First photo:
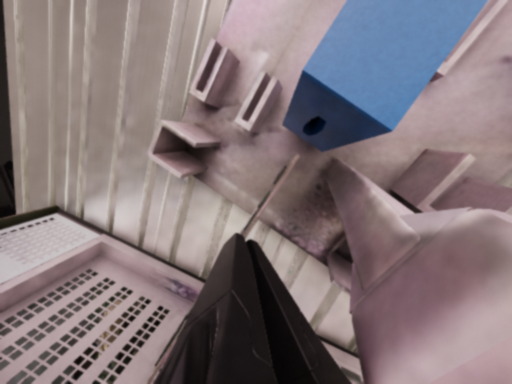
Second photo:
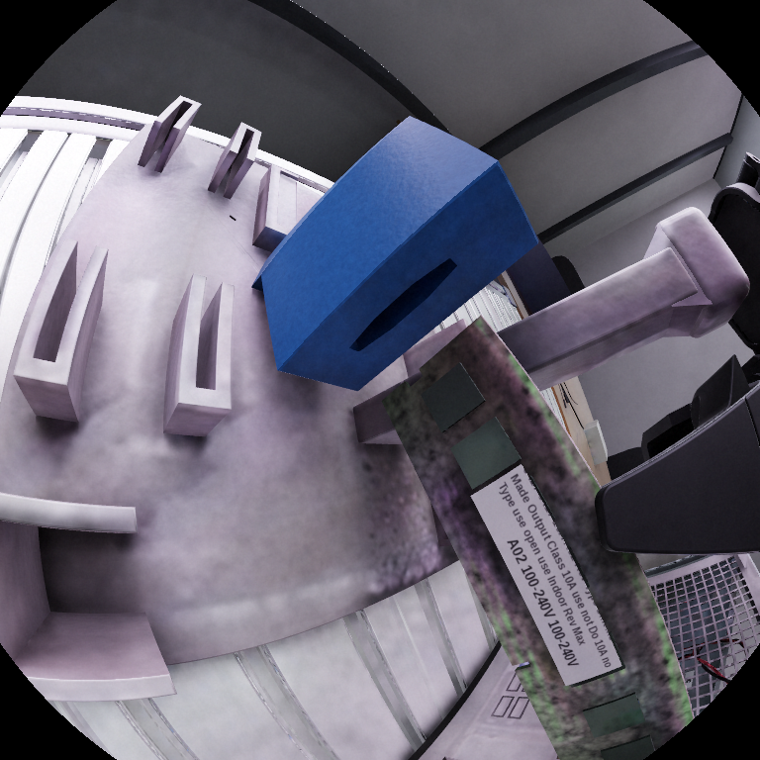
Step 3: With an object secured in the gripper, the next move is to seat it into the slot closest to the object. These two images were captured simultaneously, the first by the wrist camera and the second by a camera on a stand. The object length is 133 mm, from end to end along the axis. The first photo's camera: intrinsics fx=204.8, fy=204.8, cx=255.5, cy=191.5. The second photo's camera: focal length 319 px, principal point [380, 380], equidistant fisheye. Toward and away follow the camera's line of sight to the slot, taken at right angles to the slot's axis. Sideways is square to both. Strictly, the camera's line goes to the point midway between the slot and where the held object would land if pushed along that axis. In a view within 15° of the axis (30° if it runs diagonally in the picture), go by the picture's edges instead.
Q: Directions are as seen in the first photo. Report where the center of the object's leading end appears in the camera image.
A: [292, 158]
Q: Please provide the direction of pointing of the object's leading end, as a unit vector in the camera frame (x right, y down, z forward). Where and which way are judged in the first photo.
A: [0.54, -0.84, -0.07]
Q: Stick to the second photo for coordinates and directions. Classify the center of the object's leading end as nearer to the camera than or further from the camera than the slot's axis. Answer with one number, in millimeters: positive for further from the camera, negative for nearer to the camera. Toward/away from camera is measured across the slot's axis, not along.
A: 0.3
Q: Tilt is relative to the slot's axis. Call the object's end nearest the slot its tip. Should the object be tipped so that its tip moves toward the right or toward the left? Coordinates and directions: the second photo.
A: Its tip should move toward the right.
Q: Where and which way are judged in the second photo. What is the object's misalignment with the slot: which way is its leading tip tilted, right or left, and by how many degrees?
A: Left, 3 degrees
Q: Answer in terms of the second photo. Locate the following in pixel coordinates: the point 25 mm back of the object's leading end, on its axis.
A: [486, 454]
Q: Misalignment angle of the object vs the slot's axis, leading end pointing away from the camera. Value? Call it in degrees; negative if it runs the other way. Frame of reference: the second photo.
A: 1
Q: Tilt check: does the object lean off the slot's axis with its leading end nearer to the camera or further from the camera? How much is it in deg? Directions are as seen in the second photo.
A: Further, 1 degree
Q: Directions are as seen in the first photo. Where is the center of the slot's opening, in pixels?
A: [312, 127]
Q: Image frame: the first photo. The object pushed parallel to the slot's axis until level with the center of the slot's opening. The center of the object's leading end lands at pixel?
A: [313, 128]
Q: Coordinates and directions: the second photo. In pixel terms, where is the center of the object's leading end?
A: [430, 360]
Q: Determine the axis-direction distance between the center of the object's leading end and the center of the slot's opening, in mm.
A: 17.5 mm
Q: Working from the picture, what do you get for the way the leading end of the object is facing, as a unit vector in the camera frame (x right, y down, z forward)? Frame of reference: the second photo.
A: [-0.38, -0.77, 0.51]
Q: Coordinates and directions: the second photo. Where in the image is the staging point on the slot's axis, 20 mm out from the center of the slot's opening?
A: [434, 368]
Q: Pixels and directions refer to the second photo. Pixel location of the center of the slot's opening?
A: [401, 308]
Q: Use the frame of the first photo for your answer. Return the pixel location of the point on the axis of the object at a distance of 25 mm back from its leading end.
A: [265, 199]
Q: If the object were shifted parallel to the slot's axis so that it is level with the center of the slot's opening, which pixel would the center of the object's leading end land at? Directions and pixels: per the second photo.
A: [401, 308]
